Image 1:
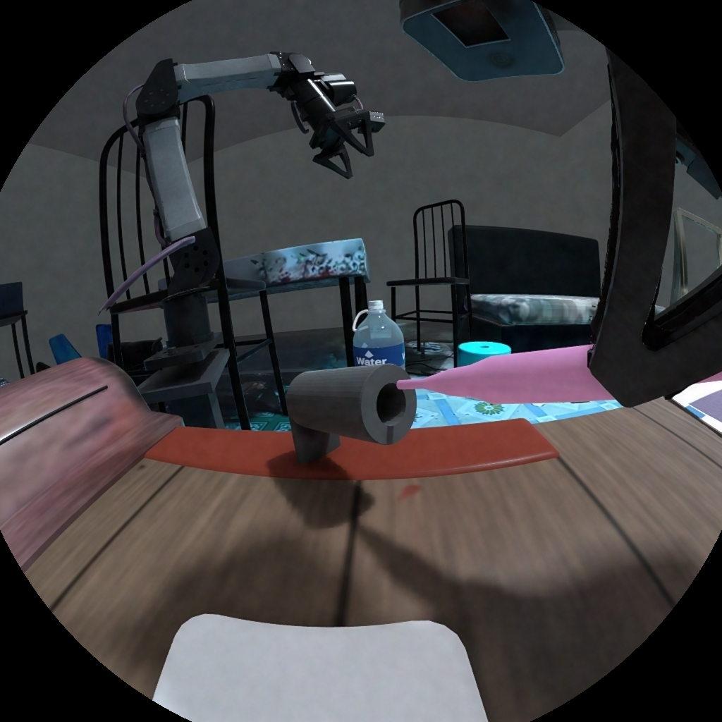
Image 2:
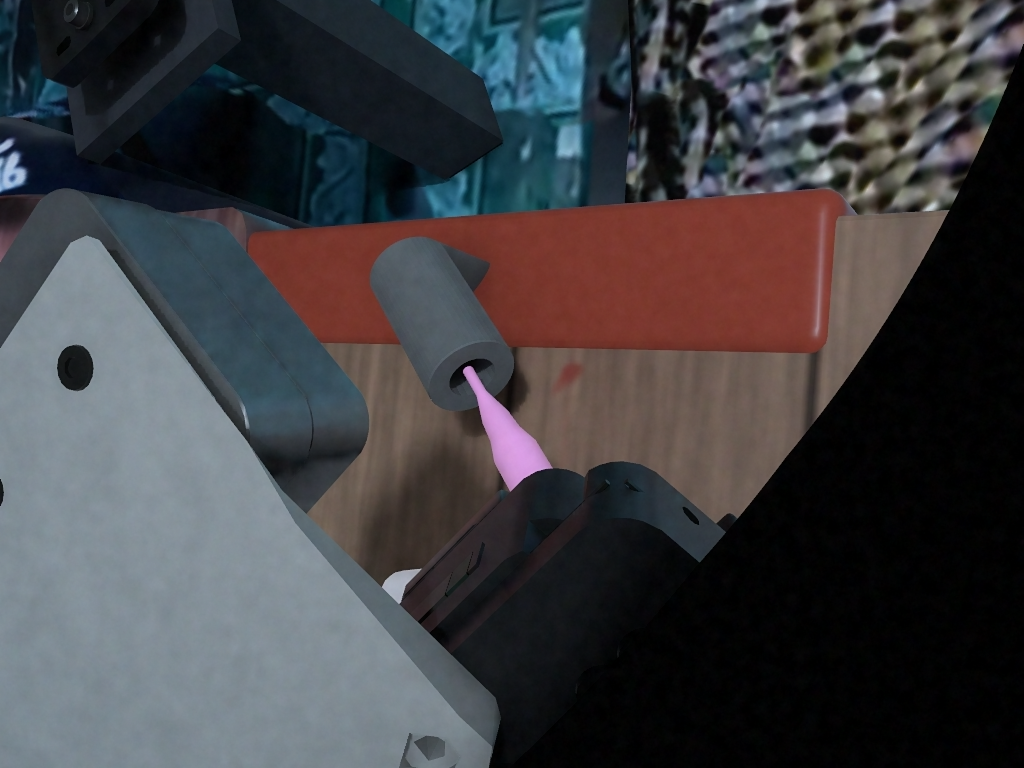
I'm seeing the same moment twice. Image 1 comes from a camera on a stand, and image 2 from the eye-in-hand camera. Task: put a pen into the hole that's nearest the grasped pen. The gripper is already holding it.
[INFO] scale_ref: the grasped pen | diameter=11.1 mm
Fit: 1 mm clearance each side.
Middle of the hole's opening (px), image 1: (391, 404)
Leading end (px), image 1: (399, 384)
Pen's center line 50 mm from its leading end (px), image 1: (577, 373)
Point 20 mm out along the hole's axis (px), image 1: (448, 406)
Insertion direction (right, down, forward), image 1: [-0.65, 0.08, 0.76]
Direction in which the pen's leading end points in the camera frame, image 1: [-0.64, 0.09, 0.76]
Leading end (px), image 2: (468, 370)
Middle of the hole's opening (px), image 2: (472, 377)
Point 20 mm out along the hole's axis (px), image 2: (503, 429)
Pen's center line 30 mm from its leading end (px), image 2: (515, 452)
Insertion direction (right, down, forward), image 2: [-0.42, -0.66, 0.62]
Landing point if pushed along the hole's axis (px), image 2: (464, 364)
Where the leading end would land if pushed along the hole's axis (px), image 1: (394, 384)
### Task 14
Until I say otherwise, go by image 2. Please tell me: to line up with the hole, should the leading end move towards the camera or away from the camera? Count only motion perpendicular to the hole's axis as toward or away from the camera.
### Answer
Away
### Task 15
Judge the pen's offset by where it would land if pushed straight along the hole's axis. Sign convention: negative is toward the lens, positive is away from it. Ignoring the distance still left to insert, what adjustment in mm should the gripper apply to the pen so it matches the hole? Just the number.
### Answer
6
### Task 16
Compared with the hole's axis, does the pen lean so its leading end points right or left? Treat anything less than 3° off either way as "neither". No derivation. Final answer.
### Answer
neither
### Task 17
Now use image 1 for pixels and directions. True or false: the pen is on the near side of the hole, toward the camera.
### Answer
False
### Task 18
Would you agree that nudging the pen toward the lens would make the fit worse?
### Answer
No
